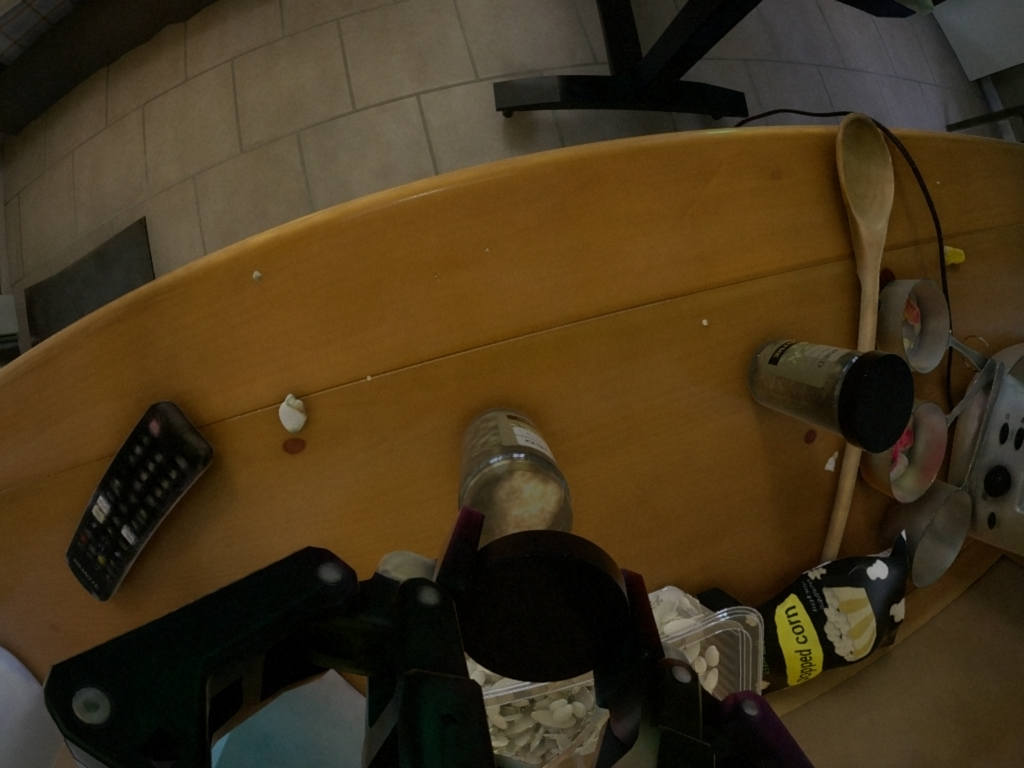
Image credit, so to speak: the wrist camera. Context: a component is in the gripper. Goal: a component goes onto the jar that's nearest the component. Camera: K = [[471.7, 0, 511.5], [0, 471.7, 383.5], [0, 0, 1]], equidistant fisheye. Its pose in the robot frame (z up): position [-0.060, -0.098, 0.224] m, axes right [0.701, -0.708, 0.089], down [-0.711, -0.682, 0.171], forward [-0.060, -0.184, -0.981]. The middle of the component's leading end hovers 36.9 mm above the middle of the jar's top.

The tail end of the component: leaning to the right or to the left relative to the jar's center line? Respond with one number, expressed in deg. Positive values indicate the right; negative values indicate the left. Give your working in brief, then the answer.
Leading end at (540,599)
10 mm back along its center line: (540,625)
If it were straight, that would be at (546,623)
The difference has a component of 6.9 px to the left
At about 4.22 px/mm, that's 6.9 / 4.22 = 1.6 mm
Its tail end leans asin(1.6 / 10) = 9° that way, so its leading end points to the right
=> -9

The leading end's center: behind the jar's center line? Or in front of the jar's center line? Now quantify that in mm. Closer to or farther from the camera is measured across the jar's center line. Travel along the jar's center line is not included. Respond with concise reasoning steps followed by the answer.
Leading end at (540,599), jar at (518,522)
Gap along the axis ≈ 36.9 mm
Pushed straight on, it lands at (524,534)
Its miss has a component of 12.5 px away from the viewer
Scale that way ≈ 2.7 px/mm
Offset = 12.5 / 2.7 = 4.6 mm
=> 4.6 mm behind

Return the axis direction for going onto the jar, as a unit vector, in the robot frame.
[0.00, 0.00, -1.00]

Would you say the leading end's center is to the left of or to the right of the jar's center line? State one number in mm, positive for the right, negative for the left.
1.0

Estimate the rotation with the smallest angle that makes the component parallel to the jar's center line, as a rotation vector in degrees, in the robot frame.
[4, 8, 0]

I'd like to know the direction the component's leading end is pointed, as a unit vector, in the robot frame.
[0.14, -0.08, -0.99]

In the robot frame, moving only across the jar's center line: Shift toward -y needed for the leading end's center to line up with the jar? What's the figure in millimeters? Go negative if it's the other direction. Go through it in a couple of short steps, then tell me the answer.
Move to the right ≈ -1.0 mm, along [0.84, -0.55, 0.00]
Move away from the viewer ≈ -4.6 mm, along [-0.55, -0.84, 0.00]
y: -1.0 × -0.55 + -4.6 × -0.84 = 4.4 mm
=> -4.4

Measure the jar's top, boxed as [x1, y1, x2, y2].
[463, 471, 573, 569]

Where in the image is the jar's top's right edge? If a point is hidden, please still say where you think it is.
(572,509)

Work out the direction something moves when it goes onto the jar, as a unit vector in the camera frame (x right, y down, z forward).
[-0.09, -0.17, 0.98]

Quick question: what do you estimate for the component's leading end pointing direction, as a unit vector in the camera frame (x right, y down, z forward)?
[0.07, -0.22, 0.97]
